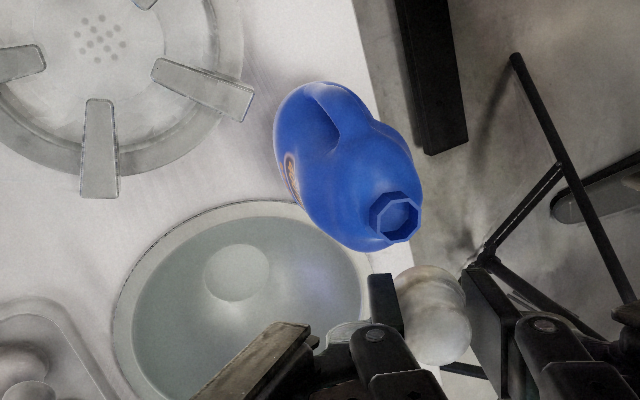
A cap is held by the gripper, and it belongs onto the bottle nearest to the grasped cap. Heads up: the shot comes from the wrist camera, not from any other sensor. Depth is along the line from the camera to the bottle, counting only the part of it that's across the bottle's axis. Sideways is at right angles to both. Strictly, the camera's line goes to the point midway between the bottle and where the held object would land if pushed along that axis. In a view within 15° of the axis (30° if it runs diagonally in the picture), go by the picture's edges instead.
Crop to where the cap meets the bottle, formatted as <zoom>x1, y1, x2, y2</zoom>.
<zoom>230, 120, 460, 350</zoom>
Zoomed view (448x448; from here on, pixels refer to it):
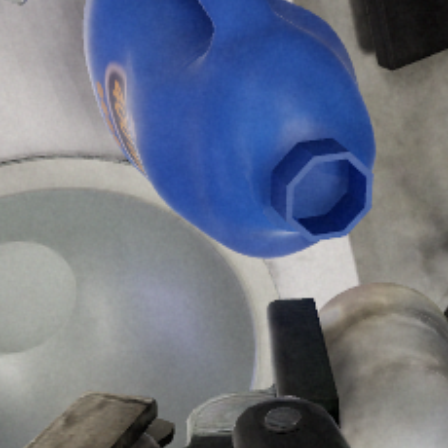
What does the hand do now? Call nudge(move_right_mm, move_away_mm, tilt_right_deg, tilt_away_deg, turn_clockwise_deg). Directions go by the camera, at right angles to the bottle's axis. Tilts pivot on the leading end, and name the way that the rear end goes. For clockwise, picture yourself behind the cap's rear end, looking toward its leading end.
nudge(13.1, -0.4, 8, 18, 0)
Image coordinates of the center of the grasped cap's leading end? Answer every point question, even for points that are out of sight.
(377, 350)
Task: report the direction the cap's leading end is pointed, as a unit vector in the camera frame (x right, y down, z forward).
[0.02, -0.25, 0.97]
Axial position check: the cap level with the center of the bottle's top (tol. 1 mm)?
No
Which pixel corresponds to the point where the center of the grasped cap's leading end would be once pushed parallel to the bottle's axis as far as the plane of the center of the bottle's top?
(283, 245)
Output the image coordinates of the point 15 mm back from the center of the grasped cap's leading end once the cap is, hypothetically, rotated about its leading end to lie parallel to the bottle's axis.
(423, 403)
